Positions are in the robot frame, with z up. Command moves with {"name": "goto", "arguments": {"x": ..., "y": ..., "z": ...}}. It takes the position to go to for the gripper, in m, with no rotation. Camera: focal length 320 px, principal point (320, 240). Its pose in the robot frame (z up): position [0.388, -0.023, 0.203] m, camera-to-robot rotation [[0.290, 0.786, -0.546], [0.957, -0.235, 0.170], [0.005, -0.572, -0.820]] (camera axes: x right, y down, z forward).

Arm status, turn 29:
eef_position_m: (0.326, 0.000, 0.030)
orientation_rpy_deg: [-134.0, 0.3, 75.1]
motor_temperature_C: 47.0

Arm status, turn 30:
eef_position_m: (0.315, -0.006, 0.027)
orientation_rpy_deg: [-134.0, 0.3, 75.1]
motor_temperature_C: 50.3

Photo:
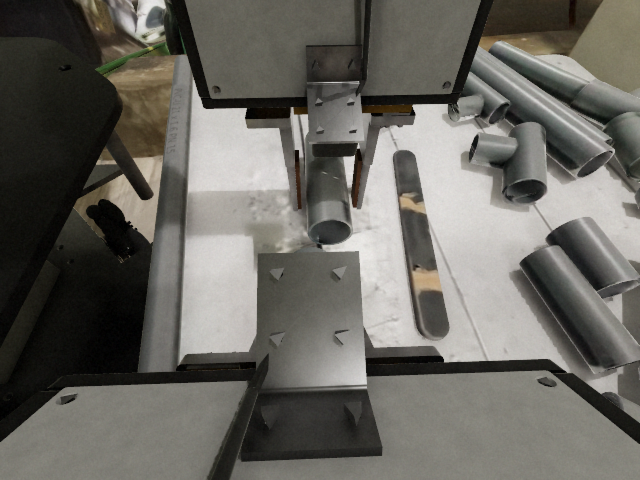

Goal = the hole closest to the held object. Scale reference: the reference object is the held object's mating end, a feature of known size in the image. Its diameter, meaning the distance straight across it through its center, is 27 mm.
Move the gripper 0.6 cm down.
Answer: {"name": "goto", "arguments": {"x": 0.315, "y": -0.006, "z": 0.021}}
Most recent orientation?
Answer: [-134.0, 0.3, 75.1]
